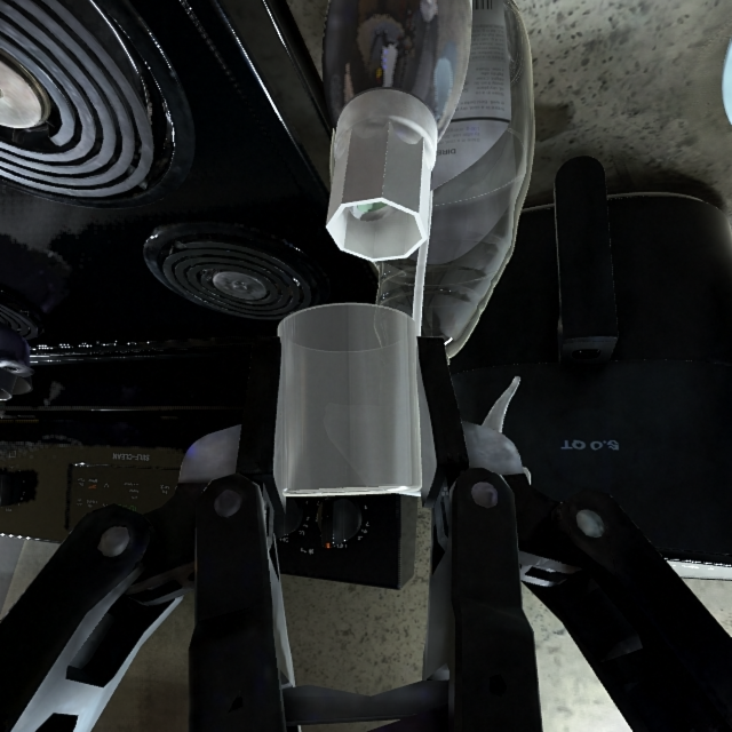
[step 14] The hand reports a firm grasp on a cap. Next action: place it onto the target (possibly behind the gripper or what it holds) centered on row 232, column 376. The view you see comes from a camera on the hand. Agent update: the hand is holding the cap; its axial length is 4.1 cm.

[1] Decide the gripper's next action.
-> Tilt the cap's tail end 7.6° to the left and 3.8° toward the viewer, pivoting on its leading end. Shift the cap 0.5 cm to the right and 0.4 cm away from the viewer. Then push it straight on.

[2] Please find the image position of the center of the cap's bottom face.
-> (347, 331)

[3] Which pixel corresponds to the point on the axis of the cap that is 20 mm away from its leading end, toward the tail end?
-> (349, 406)

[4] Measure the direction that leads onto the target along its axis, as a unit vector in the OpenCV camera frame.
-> [0.09, -0.93, 0.35]

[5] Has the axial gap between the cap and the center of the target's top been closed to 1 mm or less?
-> no

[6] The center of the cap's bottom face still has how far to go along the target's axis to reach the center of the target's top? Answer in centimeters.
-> 3.5 cm

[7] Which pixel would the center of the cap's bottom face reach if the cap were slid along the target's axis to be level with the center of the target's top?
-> (360, 222)
